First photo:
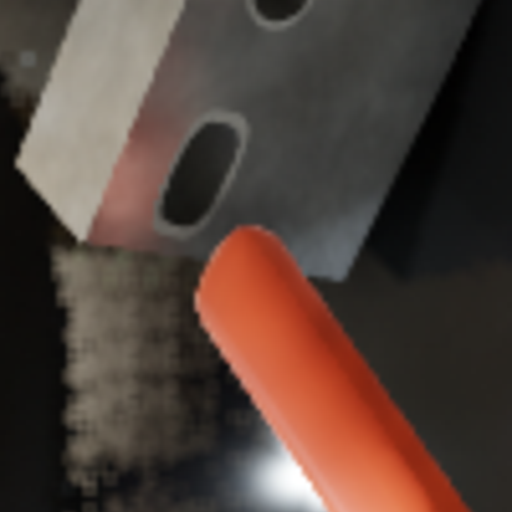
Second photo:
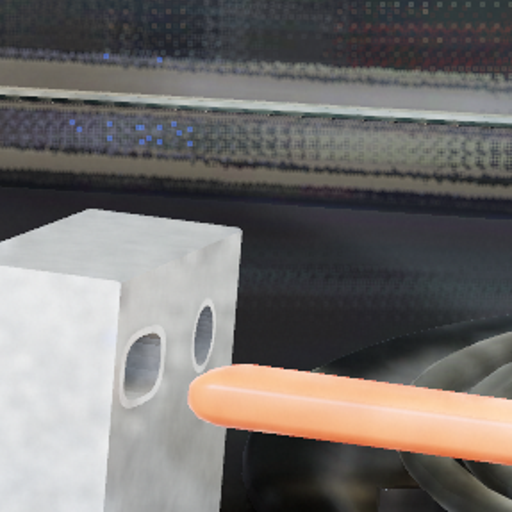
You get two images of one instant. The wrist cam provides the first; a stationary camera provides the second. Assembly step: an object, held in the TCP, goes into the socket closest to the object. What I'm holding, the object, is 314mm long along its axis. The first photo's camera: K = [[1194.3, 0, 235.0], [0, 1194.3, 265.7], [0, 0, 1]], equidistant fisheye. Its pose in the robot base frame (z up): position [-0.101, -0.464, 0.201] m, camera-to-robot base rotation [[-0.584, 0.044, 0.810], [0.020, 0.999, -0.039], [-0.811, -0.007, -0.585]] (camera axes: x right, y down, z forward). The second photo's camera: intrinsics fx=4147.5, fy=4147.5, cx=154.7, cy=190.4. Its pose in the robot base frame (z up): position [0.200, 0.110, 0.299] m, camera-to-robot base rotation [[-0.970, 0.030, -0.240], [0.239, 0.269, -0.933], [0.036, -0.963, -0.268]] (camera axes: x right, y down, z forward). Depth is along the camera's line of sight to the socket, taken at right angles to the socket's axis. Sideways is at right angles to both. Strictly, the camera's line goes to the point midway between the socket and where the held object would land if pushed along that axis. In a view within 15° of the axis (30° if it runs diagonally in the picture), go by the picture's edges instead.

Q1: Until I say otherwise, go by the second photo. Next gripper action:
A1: Swing the object's back end 8 degrees to the far side, pivoting on its leading end. Shift the object 2.5 mm toward the top of the picture and 7.1 mm to the far side. Then guide it straight in.
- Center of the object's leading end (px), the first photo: (224, 256)
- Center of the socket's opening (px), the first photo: (200, 175)
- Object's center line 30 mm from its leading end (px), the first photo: (318, 395)
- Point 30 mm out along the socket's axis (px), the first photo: (307, 275)
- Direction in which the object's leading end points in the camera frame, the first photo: [-0.42, -0.61, 0.67]
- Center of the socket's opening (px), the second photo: (142, 366)
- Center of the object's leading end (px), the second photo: (199, 390)
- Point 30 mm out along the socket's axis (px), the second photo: (327, 392)
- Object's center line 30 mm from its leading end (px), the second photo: (380, 414)
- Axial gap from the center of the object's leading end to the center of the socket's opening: 11.8 mm
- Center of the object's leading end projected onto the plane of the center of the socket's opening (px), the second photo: (126, 380)
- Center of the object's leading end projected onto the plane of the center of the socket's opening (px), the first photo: (186, 218)
